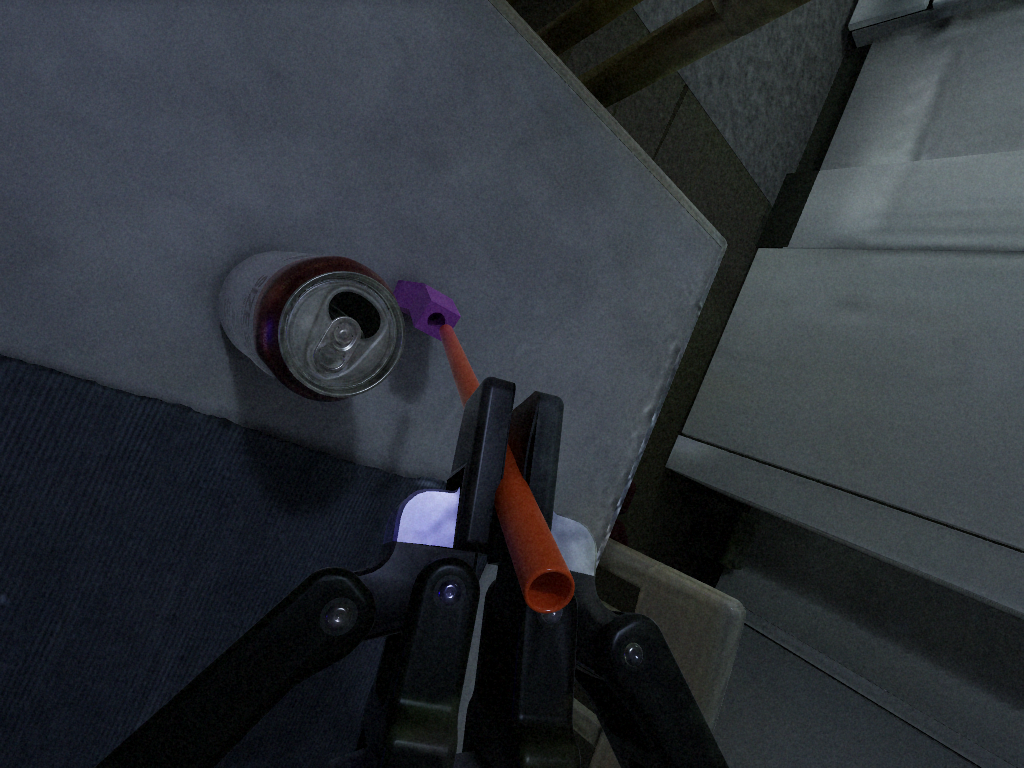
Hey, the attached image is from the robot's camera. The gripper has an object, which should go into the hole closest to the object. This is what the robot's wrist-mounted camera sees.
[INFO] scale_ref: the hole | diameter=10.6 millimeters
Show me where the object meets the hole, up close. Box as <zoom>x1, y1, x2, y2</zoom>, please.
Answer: <zoom>390, 270, 490, 370</zoom>
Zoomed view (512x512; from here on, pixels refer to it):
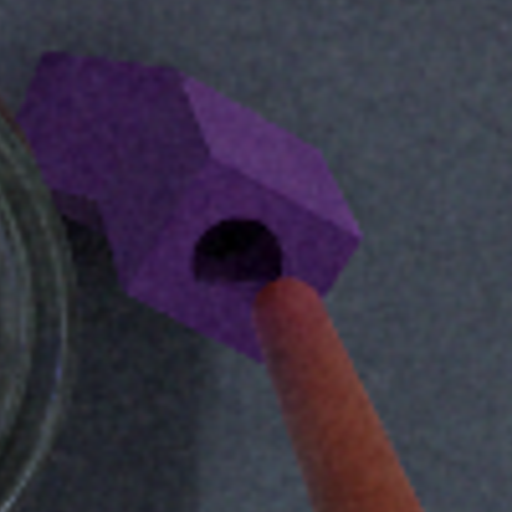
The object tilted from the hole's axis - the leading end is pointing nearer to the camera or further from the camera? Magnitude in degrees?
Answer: Further, 13.4°
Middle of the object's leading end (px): [287, 313]
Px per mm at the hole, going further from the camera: 8.1
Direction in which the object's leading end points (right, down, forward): [-0.19, -0.27, 0.95]
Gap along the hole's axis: 18.1 mm
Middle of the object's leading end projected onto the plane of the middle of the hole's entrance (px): [263, 254]
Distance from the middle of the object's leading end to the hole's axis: 3.0 mm
